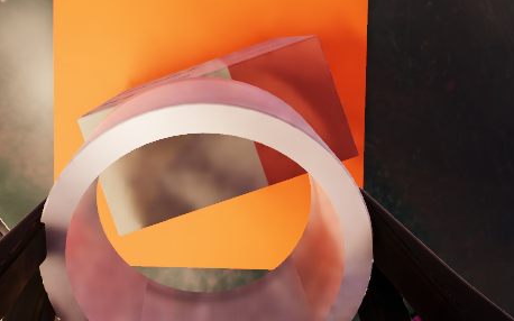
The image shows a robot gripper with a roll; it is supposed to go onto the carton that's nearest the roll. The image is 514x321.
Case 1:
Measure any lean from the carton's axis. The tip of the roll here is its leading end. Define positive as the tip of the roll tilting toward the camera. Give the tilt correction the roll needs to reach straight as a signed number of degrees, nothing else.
-8
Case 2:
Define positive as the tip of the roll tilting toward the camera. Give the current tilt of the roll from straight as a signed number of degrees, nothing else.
8
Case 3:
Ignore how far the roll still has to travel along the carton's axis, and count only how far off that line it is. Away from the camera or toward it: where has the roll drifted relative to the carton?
Away from it
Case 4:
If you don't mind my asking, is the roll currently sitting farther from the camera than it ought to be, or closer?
farther
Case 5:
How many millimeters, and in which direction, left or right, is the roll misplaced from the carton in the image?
7 mm, left
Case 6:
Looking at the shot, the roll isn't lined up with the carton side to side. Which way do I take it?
Right
